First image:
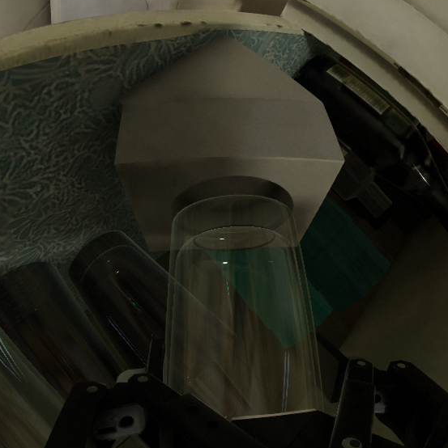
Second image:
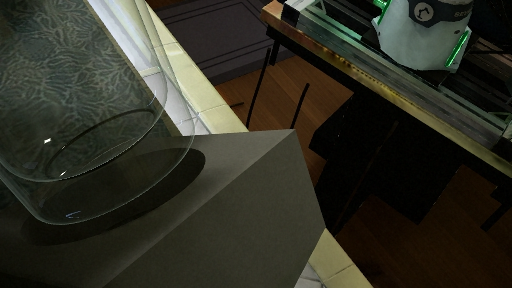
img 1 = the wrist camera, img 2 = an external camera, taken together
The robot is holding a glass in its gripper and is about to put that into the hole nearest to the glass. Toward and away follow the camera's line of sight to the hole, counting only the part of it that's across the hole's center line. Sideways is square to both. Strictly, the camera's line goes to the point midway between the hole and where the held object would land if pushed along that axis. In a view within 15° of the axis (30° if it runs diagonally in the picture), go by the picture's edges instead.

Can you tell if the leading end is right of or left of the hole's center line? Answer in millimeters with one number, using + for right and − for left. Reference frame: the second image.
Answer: +3.9
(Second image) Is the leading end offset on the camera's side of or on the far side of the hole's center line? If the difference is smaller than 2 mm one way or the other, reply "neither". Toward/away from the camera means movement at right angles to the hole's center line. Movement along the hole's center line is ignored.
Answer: Far side
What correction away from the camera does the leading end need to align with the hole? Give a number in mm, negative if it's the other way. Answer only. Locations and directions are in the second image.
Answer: -3.0
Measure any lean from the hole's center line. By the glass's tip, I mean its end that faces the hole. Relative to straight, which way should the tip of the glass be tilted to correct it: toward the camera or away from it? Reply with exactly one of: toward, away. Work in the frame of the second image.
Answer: toward
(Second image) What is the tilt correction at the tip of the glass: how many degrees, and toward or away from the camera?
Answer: 5° toward the camera
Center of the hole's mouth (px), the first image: [231, 213]
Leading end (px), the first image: [232, 217]
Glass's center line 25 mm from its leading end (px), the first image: [235, 263]
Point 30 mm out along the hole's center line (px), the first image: [236, 263]
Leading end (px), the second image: [118, 170]
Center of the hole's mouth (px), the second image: [115, 190]
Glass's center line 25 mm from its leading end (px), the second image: [82, 112]
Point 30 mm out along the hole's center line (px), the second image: [80, 113]
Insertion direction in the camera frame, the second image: [0.31, 0.90, 0.32]
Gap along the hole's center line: 5.3 mm
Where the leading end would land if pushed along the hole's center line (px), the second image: [124, 183]
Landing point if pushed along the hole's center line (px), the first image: [231, 208]
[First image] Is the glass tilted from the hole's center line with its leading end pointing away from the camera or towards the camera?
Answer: Towards
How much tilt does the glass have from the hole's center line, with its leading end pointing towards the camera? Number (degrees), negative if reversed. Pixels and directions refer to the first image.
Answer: +9
